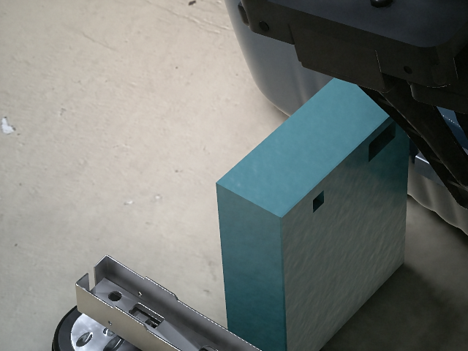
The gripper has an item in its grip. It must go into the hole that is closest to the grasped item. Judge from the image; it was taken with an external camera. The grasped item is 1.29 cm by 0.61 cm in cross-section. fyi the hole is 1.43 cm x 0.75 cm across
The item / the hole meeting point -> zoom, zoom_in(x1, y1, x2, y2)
zoom_in(350, 80, 460, 190)
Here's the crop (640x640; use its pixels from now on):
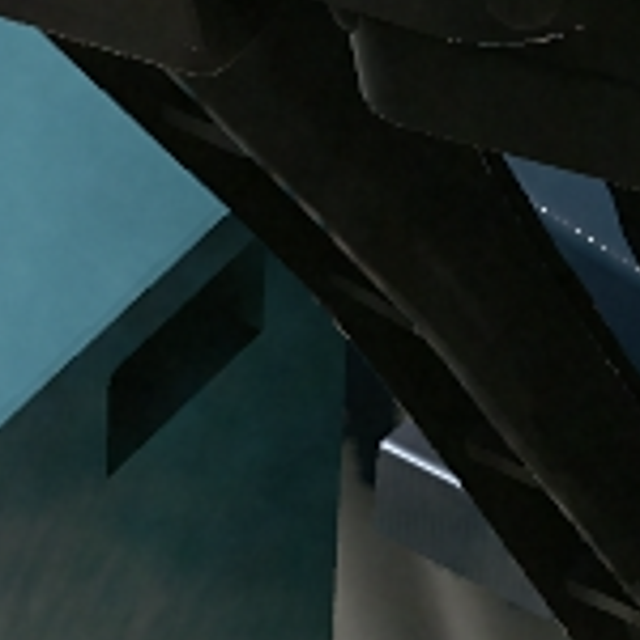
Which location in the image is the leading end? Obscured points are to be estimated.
[445, 422]
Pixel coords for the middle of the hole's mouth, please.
[186, 352]
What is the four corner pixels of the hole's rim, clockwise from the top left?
[108, 375], [266, 226], [262, 330], [106, 480]
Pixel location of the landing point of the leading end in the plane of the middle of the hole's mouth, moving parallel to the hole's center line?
[272, 339]
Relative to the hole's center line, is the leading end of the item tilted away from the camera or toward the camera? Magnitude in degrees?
toward, 0.2°
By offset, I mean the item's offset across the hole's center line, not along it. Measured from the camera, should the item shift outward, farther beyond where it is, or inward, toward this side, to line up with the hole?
Inward
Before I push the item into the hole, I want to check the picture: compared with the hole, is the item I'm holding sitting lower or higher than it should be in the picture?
higher
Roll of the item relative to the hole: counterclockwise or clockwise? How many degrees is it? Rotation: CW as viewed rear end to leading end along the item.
clockwise, 0.9°
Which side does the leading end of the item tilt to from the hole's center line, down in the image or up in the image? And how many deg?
up, 1.0°
